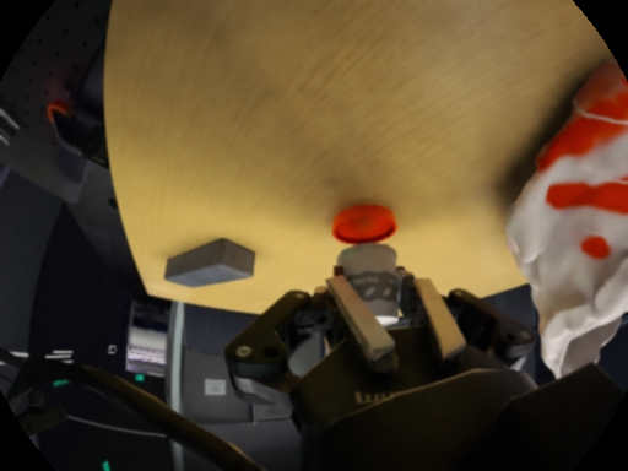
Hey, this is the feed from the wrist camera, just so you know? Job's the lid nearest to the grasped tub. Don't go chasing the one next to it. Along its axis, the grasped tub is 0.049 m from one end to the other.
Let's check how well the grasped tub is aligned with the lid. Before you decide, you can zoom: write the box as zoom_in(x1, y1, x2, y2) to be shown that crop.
zoom_in(260, 180, 420, 340)
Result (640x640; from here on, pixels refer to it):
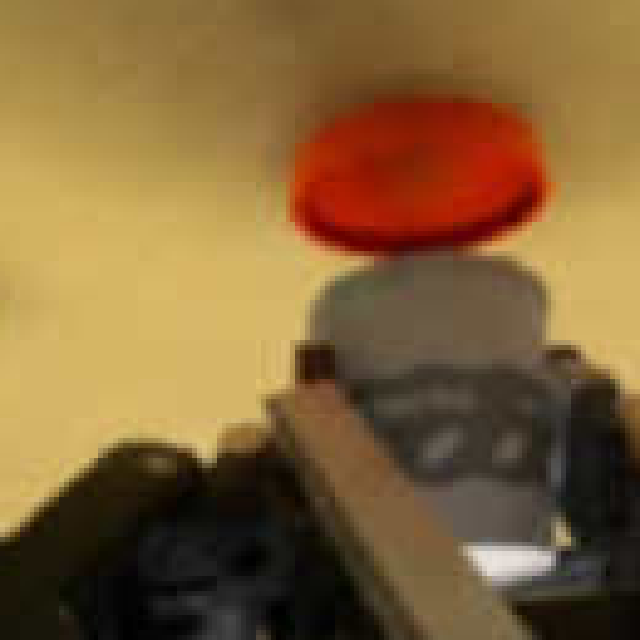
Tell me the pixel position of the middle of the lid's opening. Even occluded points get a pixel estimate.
(421, 207)
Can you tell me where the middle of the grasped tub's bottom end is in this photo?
(429, 311)
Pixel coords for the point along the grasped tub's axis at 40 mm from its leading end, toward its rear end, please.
(445, 519)
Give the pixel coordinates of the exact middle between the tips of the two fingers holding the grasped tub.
(432, 392)
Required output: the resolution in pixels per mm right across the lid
5.1
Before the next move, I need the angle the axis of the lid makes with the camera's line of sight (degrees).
64°
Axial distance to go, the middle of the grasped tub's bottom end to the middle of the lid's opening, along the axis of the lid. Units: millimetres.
21.7 mm
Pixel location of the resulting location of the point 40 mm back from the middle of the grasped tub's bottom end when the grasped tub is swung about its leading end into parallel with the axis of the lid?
(445, 525)
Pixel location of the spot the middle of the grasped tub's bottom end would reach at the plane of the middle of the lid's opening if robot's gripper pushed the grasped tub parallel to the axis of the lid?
(419, 207)
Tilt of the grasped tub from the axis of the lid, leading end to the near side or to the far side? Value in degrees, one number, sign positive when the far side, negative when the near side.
7
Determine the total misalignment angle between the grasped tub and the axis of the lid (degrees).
7°
